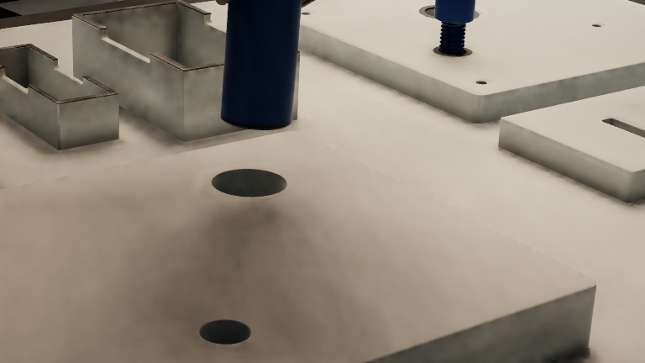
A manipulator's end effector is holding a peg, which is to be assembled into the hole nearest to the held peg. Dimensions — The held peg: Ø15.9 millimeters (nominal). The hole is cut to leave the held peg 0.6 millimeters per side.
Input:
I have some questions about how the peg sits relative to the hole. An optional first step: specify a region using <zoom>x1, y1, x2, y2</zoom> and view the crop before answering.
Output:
<zoom>90, 0, 440, 350</zoom>
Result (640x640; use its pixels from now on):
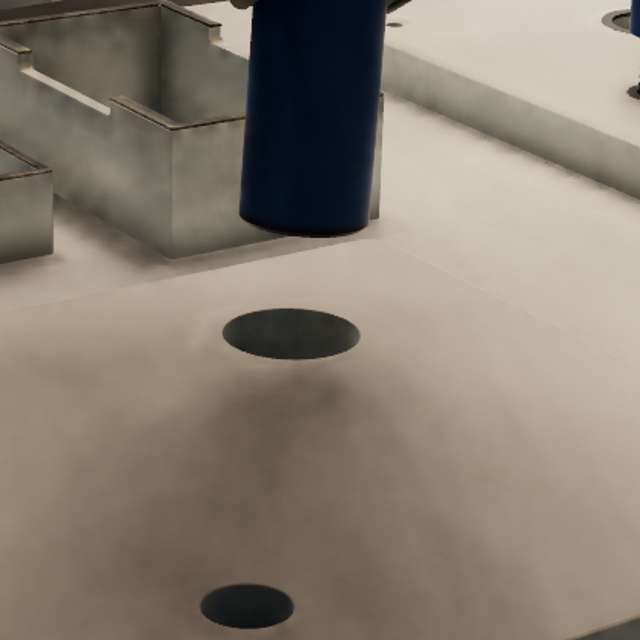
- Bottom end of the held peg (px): (303, 221)
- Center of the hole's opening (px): (291, 332)
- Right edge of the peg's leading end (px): (368, 226)
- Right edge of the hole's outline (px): (360, 334)
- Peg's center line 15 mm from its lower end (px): (312, 100)
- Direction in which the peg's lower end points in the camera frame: [-0.09, 0.95, 0.29]
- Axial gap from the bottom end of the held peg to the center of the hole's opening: 17 mm
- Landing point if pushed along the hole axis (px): (300, 348)
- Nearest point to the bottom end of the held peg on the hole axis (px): (294, 207)
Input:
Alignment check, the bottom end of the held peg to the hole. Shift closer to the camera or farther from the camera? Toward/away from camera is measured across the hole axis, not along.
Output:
Farther
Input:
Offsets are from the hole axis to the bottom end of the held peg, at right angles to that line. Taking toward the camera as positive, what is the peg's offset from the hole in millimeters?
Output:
5 mm
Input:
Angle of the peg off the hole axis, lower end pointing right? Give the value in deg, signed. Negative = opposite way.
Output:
-3
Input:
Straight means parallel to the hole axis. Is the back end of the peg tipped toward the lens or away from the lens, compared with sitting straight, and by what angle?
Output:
Away from the lens, 5°
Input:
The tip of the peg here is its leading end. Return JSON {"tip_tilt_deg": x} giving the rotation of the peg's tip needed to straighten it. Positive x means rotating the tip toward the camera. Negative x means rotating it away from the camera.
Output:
{"tip_tilt_deg": -5}
